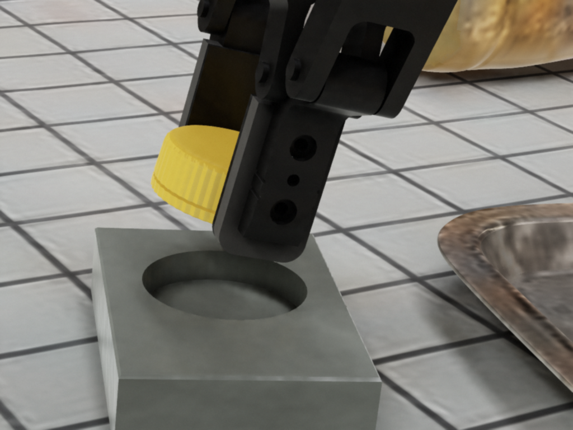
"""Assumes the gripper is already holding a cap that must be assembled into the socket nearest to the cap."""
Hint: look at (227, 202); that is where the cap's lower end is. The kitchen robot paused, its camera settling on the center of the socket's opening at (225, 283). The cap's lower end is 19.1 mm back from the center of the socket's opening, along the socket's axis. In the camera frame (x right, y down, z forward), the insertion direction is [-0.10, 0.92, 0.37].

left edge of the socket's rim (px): (142, 275)
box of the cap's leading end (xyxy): [150, 171, 303, 235]
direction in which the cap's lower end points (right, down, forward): [-0.28, 0.91, 0.30]
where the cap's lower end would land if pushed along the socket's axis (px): (220, 272)
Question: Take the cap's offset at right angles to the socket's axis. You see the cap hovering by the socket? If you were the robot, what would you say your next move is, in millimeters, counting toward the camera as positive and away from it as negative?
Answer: +6.8 mm
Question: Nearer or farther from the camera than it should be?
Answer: farther
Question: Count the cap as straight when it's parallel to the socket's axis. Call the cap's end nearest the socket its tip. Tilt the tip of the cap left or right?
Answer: Right
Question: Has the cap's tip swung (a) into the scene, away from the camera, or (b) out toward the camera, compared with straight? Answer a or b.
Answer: b
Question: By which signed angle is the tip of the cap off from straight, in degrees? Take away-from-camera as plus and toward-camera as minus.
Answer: -3°
